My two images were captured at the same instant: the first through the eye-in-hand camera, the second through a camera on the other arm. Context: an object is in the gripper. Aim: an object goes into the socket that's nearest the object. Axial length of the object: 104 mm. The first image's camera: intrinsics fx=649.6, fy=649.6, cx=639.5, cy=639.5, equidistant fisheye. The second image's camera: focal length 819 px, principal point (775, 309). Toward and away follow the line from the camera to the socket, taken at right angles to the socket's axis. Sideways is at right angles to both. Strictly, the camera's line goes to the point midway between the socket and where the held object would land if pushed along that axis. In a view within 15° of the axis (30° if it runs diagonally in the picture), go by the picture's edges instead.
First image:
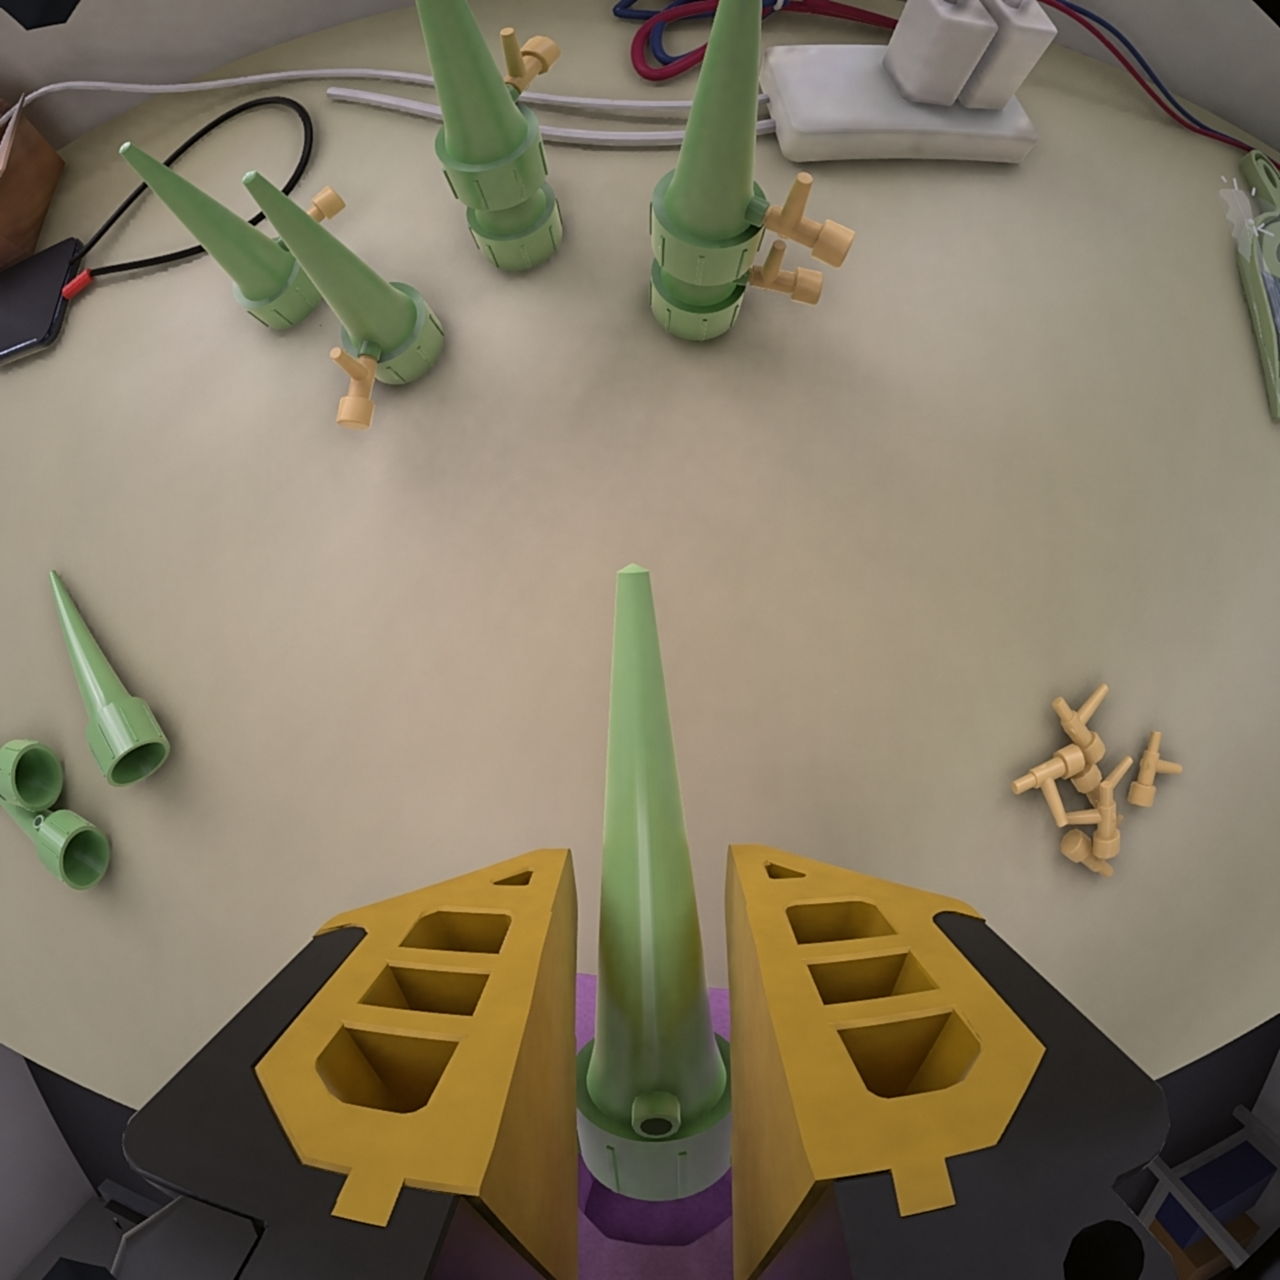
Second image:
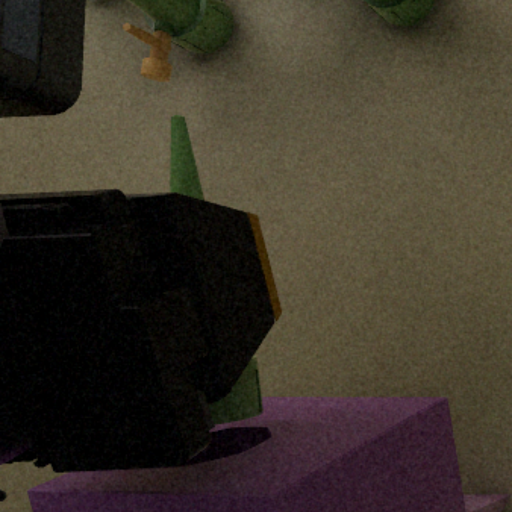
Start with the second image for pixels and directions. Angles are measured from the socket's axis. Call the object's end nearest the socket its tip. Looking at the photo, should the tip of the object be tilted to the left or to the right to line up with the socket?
To the right.
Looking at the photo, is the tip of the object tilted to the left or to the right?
To the left.
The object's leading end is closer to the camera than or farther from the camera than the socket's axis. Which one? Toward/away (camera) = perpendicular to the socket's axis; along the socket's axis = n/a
Farther
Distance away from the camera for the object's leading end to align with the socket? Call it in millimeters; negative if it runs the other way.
-1.9
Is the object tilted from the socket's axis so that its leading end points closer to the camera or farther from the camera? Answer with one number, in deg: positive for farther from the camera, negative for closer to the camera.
-6
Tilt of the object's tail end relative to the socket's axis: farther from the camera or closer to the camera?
Farther
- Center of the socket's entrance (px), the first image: (658, 1167)
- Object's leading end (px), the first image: (659, 1138)
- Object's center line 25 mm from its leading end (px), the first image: (655, 1056)
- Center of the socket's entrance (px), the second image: (211, 445)
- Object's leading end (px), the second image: (212, 419)
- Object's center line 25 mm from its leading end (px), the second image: (204, 347)
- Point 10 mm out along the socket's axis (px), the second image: (205, 418)
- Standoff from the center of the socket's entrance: 8.6 mm
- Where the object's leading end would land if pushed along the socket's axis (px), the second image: (218, 442)
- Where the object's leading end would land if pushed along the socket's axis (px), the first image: (660, 1155)
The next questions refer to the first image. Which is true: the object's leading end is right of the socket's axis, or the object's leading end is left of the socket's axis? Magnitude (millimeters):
0.5 mm right
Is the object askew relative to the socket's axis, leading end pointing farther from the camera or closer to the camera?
Closer
